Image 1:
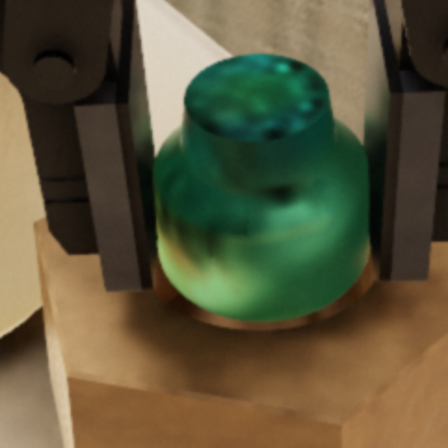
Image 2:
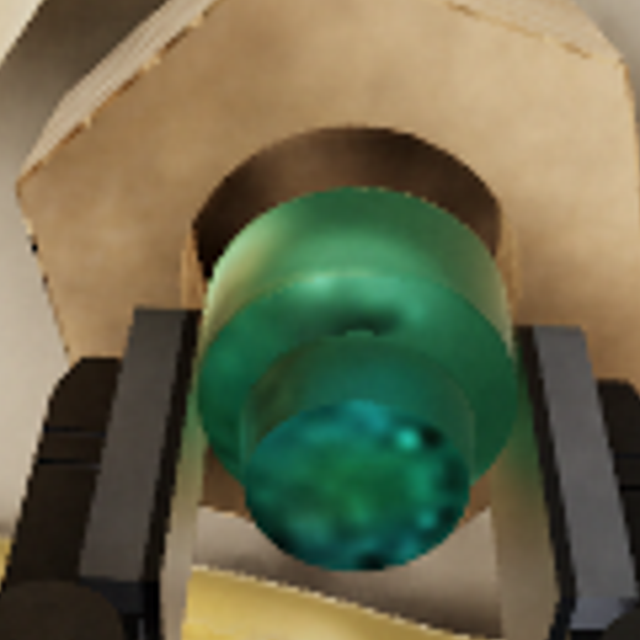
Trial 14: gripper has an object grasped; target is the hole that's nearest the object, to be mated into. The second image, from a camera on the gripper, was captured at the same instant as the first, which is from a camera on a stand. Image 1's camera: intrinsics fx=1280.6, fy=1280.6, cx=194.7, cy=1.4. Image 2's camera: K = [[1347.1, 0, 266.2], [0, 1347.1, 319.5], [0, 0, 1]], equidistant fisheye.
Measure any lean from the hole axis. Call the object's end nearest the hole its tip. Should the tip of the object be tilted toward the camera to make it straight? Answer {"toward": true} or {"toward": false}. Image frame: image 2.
{"toward": false}
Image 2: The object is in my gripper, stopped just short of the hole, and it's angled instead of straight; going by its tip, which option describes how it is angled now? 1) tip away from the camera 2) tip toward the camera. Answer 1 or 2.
2
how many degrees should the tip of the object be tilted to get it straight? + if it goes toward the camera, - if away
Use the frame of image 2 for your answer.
-7.8°
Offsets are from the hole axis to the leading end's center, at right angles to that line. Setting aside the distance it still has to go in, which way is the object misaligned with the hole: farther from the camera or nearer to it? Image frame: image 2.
Farther
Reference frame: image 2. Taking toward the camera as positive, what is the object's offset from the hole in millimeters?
-1.9 mm
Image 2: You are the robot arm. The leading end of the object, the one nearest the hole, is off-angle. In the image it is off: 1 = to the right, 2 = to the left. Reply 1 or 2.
1
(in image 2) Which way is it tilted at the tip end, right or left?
right
